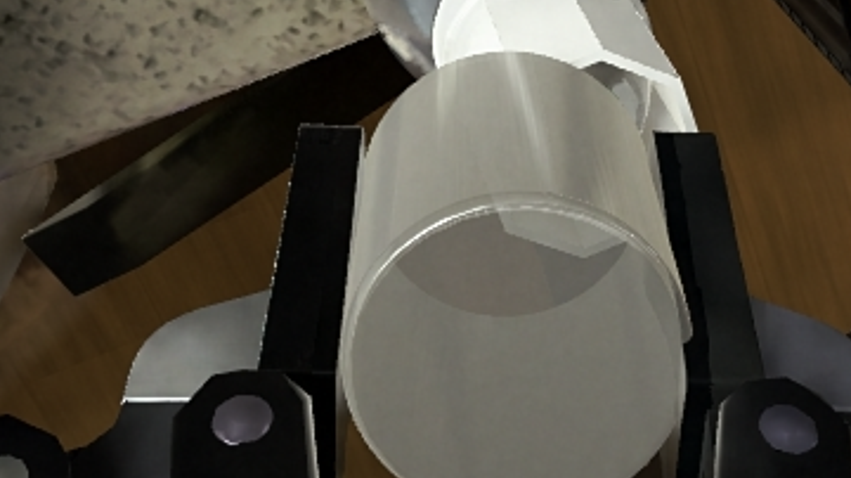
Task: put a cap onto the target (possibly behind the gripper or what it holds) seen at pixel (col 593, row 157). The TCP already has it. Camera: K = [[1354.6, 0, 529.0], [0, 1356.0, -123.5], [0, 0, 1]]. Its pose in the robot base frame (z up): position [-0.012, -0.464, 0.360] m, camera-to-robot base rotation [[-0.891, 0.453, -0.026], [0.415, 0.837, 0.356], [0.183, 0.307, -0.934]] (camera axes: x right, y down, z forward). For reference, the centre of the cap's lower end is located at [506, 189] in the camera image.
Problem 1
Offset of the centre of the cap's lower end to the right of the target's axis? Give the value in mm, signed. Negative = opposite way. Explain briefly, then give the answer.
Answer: Leading end at [506, 189], target at [593, 157]
Gap along the axis ≈ 5.4 mm
Pushed straight on, it lands at [499, 167]
Its miss has a component of 91.0 px to the left
Scale that way ≈ 7.81 px/mm
Offset = 91.0 / 7.81 = 11.7 mm
=> -11.7
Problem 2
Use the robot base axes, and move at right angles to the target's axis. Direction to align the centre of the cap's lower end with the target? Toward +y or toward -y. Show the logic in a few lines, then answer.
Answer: Move to the right ≈ 11.6 mm, along [-0.99, 0.11, 0.00]
Move away from the viewer ≈ 3.7 mm, along [0.11, 0.99, 0.00]
y: 11.6 × 0.11 + 3.7 × 0.99 = 4.9 mm
=> +y
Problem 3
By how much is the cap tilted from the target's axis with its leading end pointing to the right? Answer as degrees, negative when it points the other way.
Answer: 5
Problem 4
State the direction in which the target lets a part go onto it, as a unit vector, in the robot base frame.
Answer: [0.00, 0.00, -1.00]
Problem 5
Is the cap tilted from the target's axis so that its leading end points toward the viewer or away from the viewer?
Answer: away
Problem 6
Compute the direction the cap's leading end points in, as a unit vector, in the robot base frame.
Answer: [-0.07, 0.19, -0.98]
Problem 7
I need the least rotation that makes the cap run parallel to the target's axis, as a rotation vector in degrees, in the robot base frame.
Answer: [-11, -4, 0]
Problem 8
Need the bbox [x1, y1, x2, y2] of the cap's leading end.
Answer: [361, 50, 650, 323]
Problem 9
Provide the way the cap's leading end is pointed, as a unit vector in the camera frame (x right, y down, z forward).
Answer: [-0.04, -0.18, 0.98]
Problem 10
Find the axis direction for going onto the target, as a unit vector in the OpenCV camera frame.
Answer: [-0.18, -0.31, 0.93]
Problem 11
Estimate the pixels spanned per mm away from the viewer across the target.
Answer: 6.7
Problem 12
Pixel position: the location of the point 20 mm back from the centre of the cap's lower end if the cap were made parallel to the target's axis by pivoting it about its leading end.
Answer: [537, 285]
